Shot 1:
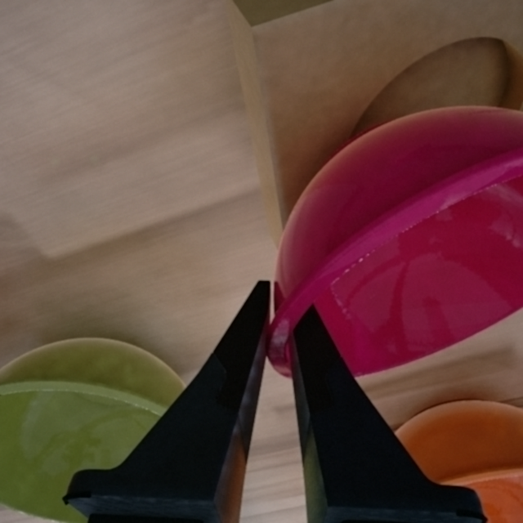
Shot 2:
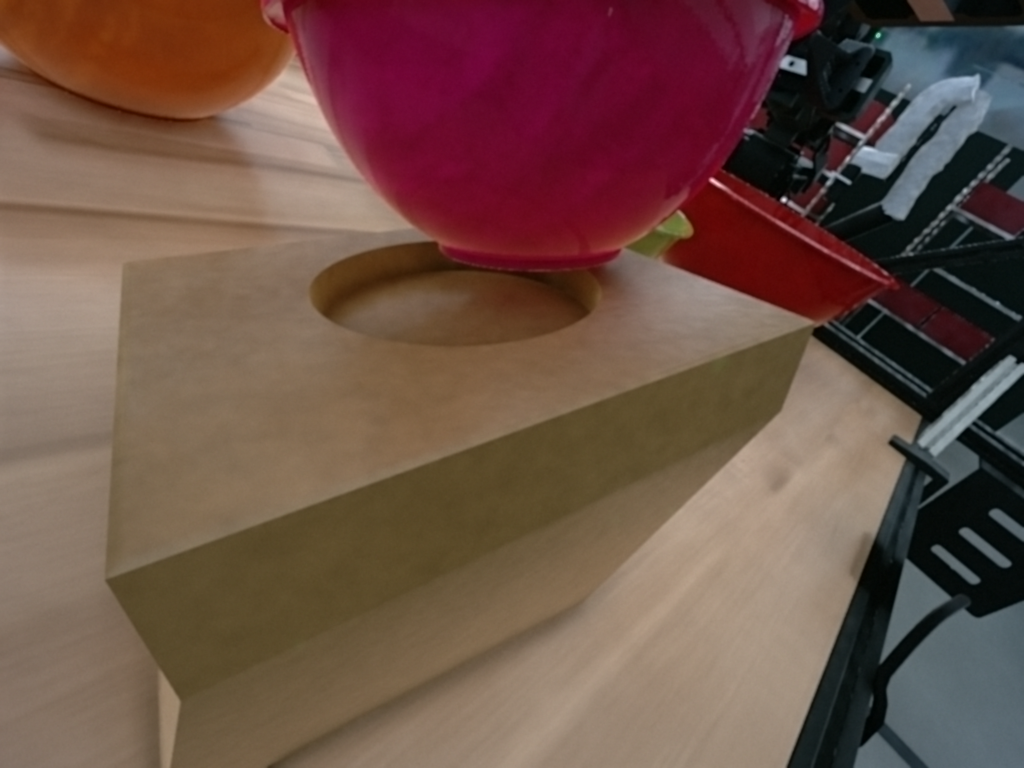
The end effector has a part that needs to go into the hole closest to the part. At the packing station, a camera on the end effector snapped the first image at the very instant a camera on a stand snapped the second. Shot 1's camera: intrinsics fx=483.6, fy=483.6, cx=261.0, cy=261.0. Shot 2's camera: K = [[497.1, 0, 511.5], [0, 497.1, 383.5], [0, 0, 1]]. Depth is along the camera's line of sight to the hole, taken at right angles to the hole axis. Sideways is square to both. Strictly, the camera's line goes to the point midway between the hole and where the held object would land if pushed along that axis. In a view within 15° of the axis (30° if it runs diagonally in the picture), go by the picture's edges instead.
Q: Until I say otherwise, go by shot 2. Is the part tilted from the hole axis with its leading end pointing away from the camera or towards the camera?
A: towards
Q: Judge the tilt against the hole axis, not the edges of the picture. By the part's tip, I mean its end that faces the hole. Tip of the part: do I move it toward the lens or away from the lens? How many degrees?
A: Away from the lens, 4°
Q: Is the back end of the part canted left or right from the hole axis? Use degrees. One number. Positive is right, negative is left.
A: -1
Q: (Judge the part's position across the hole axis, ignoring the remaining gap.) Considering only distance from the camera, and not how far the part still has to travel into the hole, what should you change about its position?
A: Move it closer to the camera
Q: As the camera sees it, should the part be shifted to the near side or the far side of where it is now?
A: the near side
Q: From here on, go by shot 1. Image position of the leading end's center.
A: [375, 175]
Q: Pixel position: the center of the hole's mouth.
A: [433, 136]
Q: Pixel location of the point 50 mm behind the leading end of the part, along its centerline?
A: [449, 291]
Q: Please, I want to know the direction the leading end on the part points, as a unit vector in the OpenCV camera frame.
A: [-0.32, -0.79, 0.52]
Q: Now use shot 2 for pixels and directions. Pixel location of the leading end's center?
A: [530, 247]
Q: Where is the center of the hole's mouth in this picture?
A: [459, 280]
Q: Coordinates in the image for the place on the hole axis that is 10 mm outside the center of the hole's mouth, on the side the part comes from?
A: [458, 241]
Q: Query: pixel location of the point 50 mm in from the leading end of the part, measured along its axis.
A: [537, 29]
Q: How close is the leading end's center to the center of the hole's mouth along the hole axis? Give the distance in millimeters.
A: 4.0 mm
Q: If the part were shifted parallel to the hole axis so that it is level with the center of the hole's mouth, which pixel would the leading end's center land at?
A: [529, 261]
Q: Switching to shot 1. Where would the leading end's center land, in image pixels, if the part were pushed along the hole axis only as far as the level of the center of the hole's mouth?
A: [370, 168]
